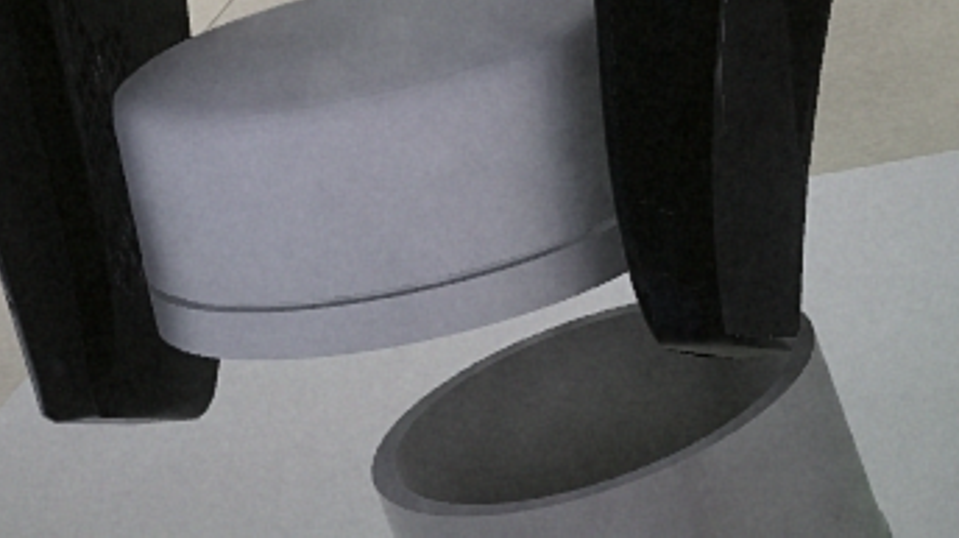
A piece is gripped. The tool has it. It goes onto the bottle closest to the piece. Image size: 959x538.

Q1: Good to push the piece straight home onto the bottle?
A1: Not yet. Tilt the piece's top 7.0° left and 4.8° toward the camera, pivoting on its bottom. Move the piece 8 mm right and 7 mm toward the camera. Then push it straight on.
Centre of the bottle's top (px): (591, 401)
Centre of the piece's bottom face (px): (420, 266)
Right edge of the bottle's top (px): (813, 321)
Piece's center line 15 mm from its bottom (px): (376, 68)
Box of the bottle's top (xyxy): [371, 291, 814, 516]
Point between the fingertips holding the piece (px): (411, 365)
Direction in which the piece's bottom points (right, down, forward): [0.22, 0.95, 0.21]
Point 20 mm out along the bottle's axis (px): (502, 151)
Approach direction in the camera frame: [0.33, 0.90, 0.29]
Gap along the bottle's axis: 11 mm
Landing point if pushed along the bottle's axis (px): (471, 406)
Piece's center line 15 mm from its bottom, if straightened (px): (352, 80)
